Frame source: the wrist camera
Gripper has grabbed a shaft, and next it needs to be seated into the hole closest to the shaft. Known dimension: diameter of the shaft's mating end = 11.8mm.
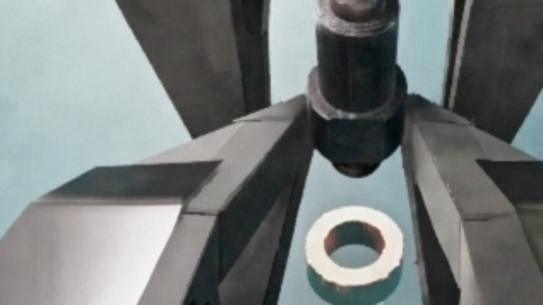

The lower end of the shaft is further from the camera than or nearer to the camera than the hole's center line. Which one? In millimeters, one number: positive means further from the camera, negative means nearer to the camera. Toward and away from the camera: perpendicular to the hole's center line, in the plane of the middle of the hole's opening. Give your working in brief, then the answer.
Lower end at (355, 159), hole at (354, 243)
Gap along the axis ≈ 32.0 mm
Pushed straight in, it lands at (355, 248)
Its miss has a component of 4.9 px nearer to the camera
Scale that way ≈ 3.19 px/mm
Offset = 4.9 / 3.19 = 1.5 mm
So: -1.5

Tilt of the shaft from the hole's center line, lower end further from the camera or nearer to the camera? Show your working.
If it were straight, the shaft would be seen about 45° from end-on
It's seen about 34° from end-on
Its back end leans 45 - 34 = 11° nearer to the camera, so its lower end points further from the camera
So: further
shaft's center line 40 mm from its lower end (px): (356, 37)
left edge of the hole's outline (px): (324, 244)
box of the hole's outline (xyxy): [324, 220, 384, 268]
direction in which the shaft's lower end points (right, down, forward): [-0.04, 0.63, 0.77]
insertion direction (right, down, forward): [-0.03, 0.77, 0.64]
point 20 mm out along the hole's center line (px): (354, 190)
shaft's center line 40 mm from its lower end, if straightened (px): (355, 9)
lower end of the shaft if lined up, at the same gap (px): (354, 154)
